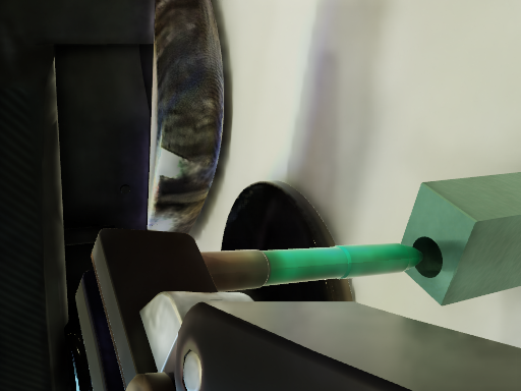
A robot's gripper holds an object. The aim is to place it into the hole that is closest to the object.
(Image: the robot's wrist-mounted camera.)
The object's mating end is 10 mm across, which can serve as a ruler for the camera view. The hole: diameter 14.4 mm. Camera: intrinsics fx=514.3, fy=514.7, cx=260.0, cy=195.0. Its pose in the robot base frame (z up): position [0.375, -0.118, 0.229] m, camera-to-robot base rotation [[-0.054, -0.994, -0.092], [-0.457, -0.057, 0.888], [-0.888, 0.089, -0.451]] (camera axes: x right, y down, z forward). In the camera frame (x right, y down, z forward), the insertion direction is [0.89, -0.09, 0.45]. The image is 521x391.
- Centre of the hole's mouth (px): (426, 257)
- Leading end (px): (420, 256)
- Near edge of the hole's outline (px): (441, 254)
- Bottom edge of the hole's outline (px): (431, 277)
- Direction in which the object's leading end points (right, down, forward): [0.78, 0.03, 0.63]
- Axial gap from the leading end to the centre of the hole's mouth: 1.2 mm
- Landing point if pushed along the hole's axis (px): (422, 255)
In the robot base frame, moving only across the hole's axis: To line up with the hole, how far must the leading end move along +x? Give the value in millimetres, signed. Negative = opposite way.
-0.3
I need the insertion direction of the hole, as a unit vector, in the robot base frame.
[0.00, 0.00, -1.00]
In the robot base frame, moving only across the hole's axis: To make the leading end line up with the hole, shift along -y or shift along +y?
-y
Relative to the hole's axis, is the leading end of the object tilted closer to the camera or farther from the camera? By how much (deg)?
Farther, 13°
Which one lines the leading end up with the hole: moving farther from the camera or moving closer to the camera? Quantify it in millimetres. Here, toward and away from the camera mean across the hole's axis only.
Closer, 1.7 mm
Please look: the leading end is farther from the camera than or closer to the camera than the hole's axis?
Farther
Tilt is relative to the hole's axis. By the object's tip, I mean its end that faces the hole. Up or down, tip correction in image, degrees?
Up 4°
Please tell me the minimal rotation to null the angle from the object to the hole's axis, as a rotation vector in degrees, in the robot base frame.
[-12, -7, 0]
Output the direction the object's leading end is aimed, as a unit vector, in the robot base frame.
[-0.13, 0.20, -0.97]
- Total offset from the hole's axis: 1.9 mm
